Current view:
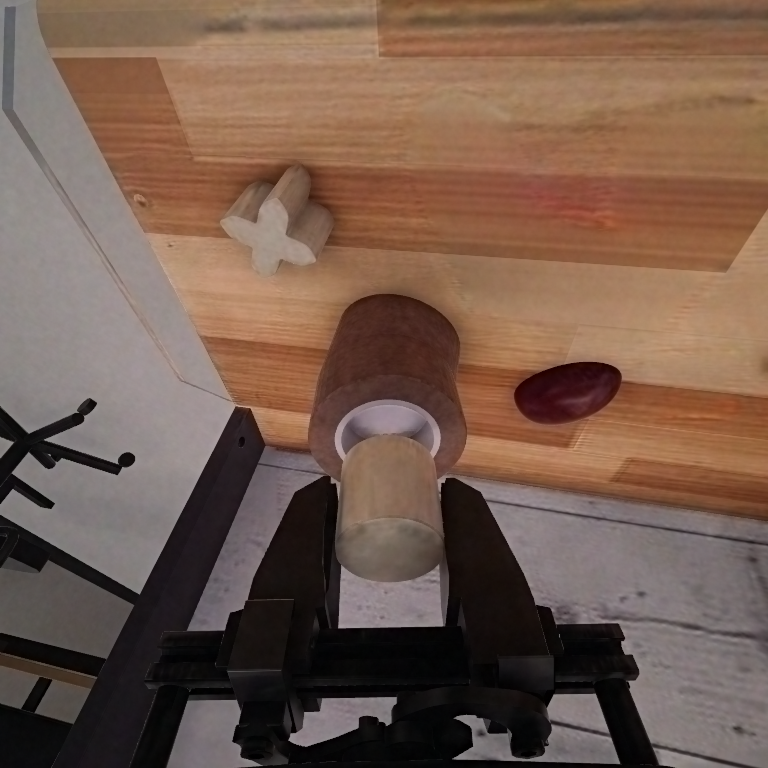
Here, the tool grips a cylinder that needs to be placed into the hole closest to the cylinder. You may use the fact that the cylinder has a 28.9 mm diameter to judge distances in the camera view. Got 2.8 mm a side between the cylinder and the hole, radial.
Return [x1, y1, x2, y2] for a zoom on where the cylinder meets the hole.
[240, 280, 570, 610]
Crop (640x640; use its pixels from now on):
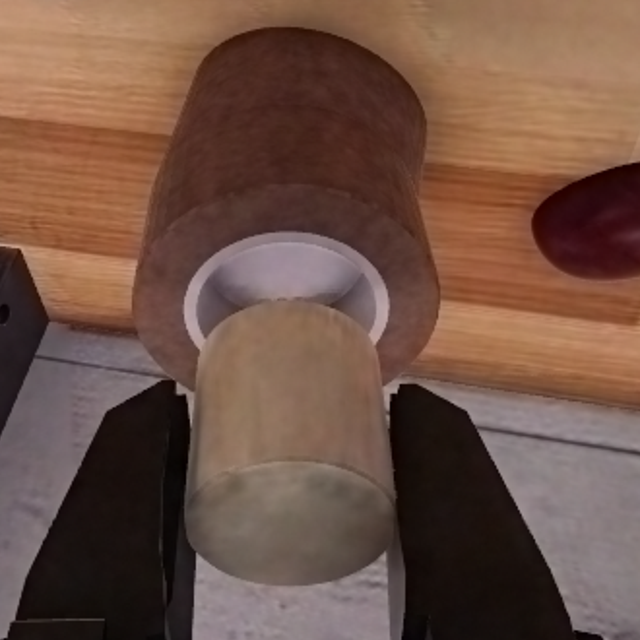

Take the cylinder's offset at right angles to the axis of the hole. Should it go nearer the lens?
No

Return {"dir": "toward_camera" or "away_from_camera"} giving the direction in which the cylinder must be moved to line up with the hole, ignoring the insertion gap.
{"dir": "away_from_camera"}
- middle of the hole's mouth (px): [286, 313]
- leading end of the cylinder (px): [288, 364]
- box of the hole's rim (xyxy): [196, 242, 376, 376]
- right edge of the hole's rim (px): [376, 309]
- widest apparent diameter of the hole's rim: 180 px
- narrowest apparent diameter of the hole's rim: 133 px
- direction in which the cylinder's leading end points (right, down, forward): [-0.01, -0.58, 0.82]
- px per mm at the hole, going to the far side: 3.9
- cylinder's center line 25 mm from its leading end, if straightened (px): [293, 498]
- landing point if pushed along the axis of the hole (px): [284, 269]
